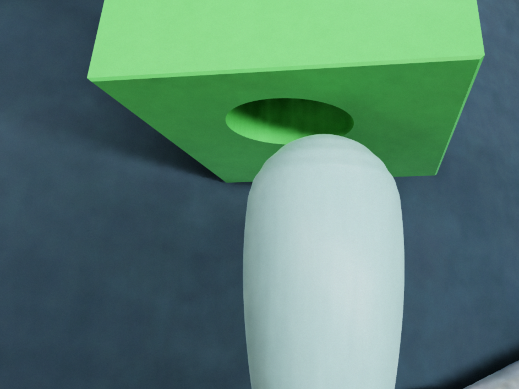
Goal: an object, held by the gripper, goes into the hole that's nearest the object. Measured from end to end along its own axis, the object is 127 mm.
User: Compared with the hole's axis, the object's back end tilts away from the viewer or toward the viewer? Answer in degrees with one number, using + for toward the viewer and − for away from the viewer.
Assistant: +1
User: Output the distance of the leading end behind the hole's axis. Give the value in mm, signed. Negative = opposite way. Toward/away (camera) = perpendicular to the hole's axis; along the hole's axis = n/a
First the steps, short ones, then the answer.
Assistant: Leading end at (324, 137), hole at (290, 124)
Gap along the axis ≈ 9.4 mm
Pushed straight in, it lands at (324, 99)
Its miss has a component of 25.4 px toward the viewer
Scale that way ≈ 1.64 px/mm
Offset = 25.4 / 1.64 = 15.5 mm
Final answer: -15.5
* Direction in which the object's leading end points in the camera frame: [-0.01, -0.93, 0.37]
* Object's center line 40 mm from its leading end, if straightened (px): (323, 335)
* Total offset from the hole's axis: 17.5 mm
